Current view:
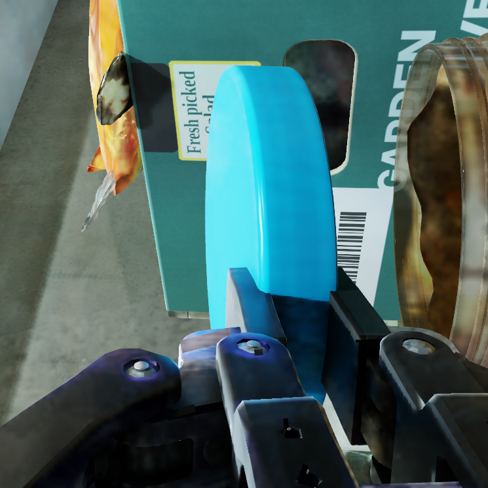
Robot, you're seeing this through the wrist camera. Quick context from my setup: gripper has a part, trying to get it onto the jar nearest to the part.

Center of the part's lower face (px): (285, 243)
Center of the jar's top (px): (419, 209)
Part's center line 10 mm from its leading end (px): (248, 244)
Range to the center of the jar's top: 19.7 cm
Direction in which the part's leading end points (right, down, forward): [0.99, -0.01, 0.10]
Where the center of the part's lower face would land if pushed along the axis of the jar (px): (414, 247)
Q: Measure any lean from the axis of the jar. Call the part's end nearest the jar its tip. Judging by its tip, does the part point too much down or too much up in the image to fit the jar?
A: up
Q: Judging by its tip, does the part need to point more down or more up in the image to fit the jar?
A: down
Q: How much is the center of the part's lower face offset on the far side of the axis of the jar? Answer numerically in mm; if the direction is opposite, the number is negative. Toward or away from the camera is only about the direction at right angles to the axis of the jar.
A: 7.3
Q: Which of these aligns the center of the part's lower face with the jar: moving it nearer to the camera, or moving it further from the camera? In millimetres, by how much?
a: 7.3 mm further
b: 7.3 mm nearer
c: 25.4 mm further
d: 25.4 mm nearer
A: b
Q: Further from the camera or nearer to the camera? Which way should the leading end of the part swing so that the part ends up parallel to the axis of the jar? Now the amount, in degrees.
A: 12° nearer
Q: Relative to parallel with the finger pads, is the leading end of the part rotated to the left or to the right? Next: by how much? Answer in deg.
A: 88° right
